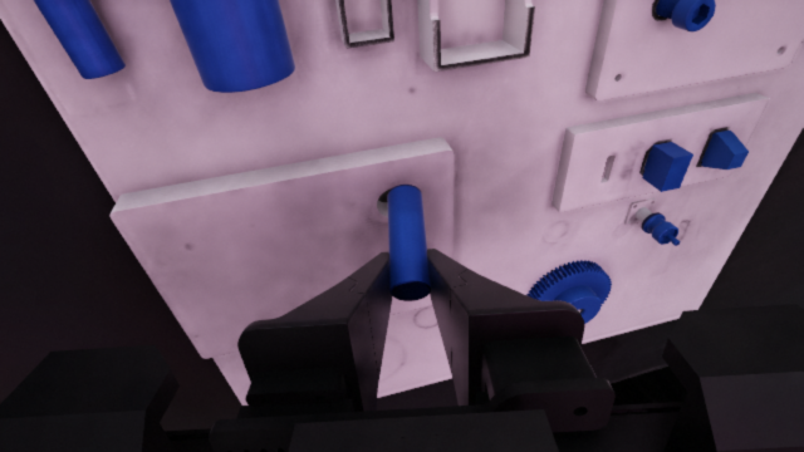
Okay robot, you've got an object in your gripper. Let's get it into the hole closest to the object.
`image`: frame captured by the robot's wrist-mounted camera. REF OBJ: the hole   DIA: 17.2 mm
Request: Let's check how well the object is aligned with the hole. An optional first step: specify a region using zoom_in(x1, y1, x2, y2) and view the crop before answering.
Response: zoom_in(300, 90, 520, 310)
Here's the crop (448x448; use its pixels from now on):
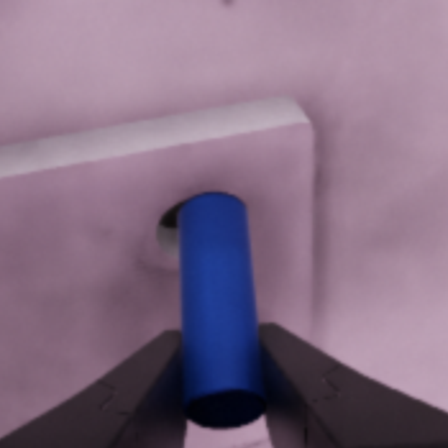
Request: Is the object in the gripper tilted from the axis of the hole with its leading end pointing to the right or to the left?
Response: right
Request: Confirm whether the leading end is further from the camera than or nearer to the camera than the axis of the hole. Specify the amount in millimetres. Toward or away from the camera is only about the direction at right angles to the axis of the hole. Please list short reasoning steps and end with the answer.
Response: Leading end at (212, 213), hole at (192, 230)
Gap along the axis ≈ 7.1 mm
Pushed straight in, it lands at (205, 197)
Its miss has a component of 25.0 px nearer to the camera
Scale that way ≈ 3.46 px/mm
Offset = 25.0 / 3.46 = 7.2 mm
Final answer: 7.2 mm nearer
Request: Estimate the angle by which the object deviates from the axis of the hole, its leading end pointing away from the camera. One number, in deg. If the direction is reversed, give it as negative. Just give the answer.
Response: -11
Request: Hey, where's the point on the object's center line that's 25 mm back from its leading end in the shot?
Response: (218, 303)
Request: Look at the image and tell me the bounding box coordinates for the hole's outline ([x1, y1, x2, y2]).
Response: [156, 199, 227, 259]
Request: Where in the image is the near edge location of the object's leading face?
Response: (202, 191)
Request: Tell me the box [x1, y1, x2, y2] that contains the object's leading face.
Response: [177, 189, 248, 236]
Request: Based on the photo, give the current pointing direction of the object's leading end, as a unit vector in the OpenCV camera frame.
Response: [-0.04, -0.80, 0.61]
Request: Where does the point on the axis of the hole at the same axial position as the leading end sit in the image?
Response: (198, 247)
